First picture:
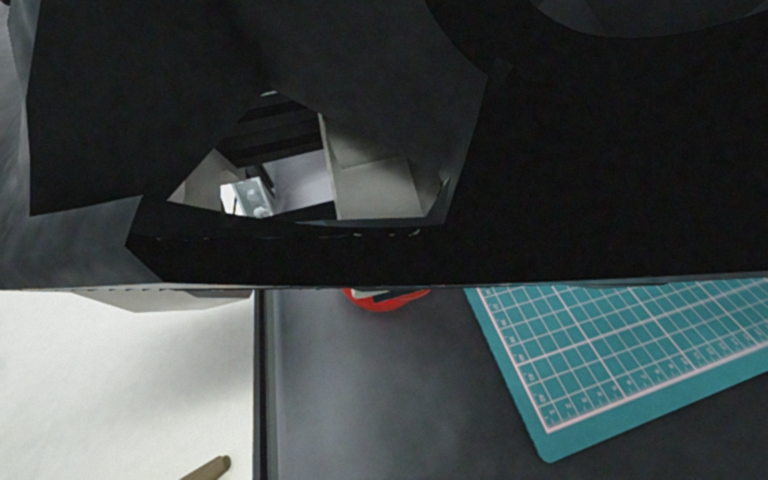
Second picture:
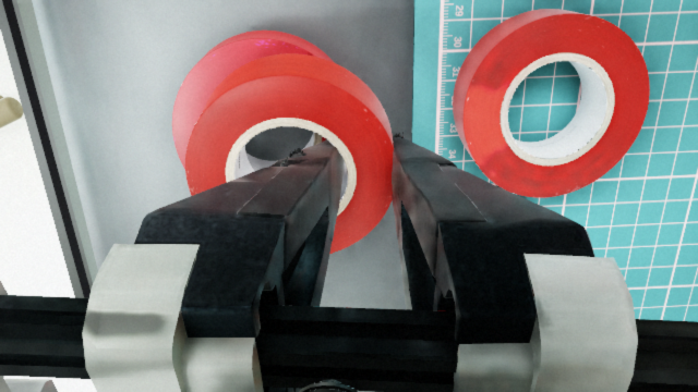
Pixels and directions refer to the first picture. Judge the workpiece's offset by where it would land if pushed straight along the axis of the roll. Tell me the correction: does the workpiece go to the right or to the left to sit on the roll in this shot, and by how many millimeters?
To the left, 10.2 millimeters
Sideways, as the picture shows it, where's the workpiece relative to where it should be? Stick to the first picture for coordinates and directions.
Too far right
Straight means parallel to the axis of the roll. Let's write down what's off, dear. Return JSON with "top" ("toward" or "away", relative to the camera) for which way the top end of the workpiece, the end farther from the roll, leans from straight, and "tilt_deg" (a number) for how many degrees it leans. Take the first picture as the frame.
{"top": "toward", "tilt_deg": 8}
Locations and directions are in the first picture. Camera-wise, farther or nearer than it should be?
Farther
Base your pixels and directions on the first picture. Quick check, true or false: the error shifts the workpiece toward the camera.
False
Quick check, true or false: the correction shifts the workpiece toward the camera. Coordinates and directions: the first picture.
True
